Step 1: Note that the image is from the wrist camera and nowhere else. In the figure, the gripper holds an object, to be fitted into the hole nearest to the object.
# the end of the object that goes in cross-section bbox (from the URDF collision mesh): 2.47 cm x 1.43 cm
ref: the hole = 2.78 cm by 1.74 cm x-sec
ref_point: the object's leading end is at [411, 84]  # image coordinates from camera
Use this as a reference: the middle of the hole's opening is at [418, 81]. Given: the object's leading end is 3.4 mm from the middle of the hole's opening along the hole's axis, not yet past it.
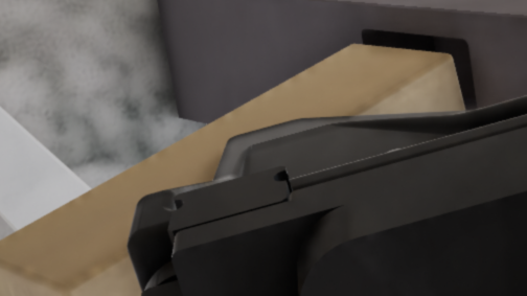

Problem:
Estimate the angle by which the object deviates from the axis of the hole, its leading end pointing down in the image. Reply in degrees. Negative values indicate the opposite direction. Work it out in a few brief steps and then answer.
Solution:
Leading end at [411, 84]
50 mm back along its center line: [180, 226]
If it were straight, that would be at [159, 179]
The difference has a component of 51.1 px down in the image
At about 6.89 px/mm, that's 51.1 / 6.89 = 7.4 mm
Its rear end leans asin(7.4 / 50) = 9° that way, so its leading end points up in the image
Answer: -9
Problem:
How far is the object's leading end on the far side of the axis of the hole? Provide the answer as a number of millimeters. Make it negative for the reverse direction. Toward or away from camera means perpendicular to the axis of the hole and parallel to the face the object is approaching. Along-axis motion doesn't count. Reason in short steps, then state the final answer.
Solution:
Leading end at [411, 84], hole at [418, 81]
Gap along the axis ≈ 3.4 mm
Pushed straight in, it lands at [425, 79]
Its miss has a component of 7.4 px closer to the camera
Scale that way ≈ 3.63 px/mm
Offset = 7.4 / 3.63 = 2.0 mm
Answer: -2.0
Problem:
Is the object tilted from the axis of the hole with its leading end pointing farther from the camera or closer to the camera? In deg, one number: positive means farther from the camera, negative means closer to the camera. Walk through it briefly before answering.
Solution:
If it were straight, the object would be seen about 52° from end-on
It's seen about 52° from end-on
Its rear end leans 52 - 52 = 0°
Answer: 0
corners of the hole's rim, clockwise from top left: [360, 28], [467, 39], [481, 140], [374, 120]
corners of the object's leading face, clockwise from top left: [352, 41], [454, 51], [473, 130], [372, 114]
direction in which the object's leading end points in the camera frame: [0.68, -0.37, 0.63]
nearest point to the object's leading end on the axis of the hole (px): [404, 87]
